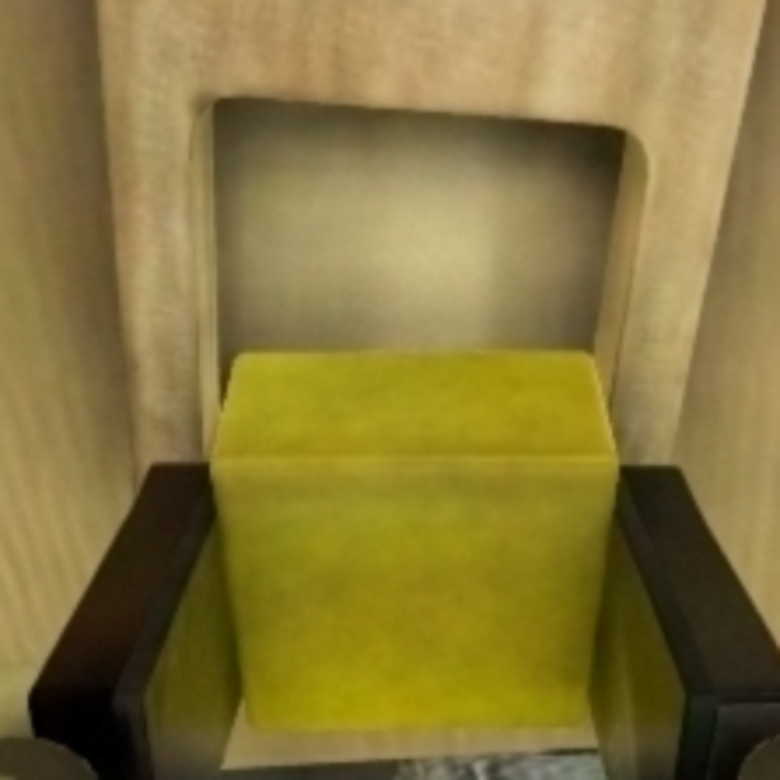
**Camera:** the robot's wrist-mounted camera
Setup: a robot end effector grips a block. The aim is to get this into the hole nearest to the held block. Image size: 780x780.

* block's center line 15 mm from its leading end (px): (416, 593)
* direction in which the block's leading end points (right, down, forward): [-0.02, -0.63, 0.78]
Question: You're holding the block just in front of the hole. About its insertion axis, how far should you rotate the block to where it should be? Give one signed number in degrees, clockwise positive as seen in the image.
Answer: +4°
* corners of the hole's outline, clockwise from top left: (188, 90), (662, 129), (591, 514), (202, 490)
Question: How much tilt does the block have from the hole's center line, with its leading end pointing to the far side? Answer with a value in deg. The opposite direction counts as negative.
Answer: -6
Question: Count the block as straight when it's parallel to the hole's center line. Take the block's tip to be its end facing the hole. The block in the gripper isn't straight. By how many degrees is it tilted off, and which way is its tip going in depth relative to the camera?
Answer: 6°, tip toward the camera
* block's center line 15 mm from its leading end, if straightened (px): (415, 579)
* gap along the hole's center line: 6.2 mm
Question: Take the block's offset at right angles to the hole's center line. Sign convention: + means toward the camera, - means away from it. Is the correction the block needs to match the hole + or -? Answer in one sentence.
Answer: The correction is +.
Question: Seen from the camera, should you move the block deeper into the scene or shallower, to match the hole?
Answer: Shallower
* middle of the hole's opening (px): (412, 325)
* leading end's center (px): (415, 488)
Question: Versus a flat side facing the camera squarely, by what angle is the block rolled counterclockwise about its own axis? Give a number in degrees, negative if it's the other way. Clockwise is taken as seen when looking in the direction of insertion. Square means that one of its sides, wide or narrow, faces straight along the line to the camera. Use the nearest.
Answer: 0
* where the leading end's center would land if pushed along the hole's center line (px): (414, 456)
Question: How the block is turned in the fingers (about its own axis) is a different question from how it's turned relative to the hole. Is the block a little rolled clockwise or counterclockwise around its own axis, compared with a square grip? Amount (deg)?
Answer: counterclockwise, 1°
